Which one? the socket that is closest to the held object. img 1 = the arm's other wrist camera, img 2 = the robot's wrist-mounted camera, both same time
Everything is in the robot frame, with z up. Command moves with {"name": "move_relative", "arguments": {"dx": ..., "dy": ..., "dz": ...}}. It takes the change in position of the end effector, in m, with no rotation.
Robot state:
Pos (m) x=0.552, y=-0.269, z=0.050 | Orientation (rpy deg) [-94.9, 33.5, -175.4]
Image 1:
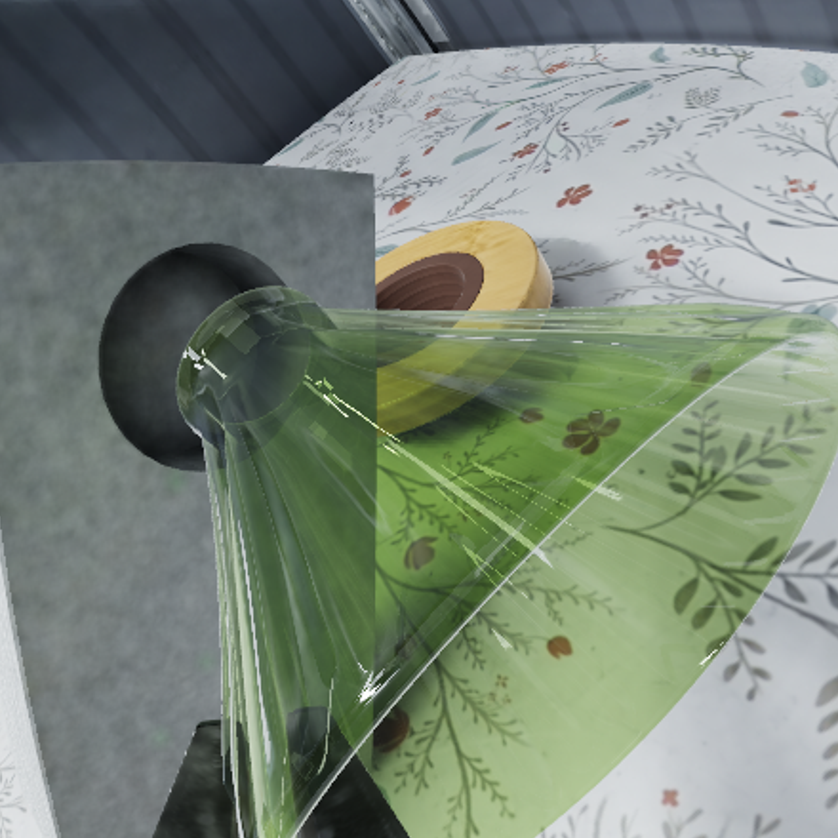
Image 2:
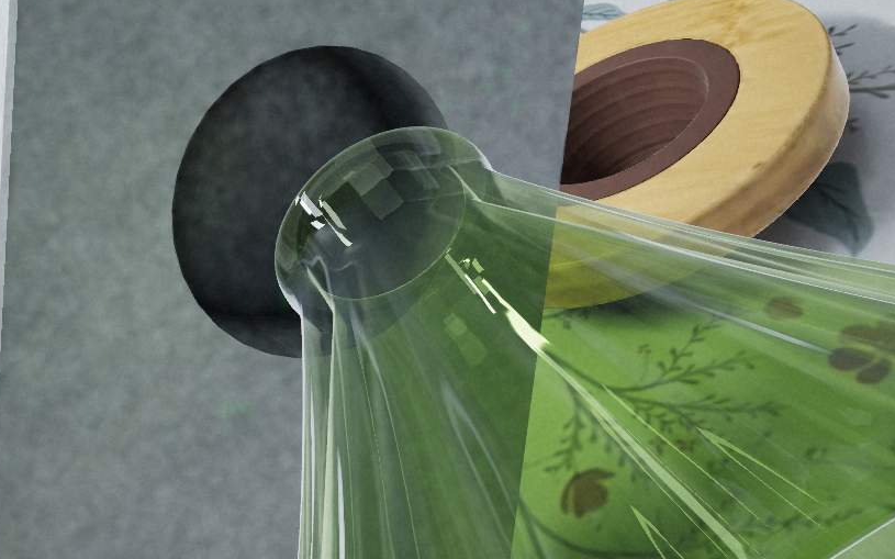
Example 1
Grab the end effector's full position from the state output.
x=0.552, y=-0.269, z=0.050
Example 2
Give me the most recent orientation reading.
[-94.9, 33.5, -175.4]
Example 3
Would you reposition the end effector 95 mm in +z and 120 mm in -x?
{"name": "move_relative", "arguments": {"dx": -0.120, "dy": 0.000, "dz": 0.095}}
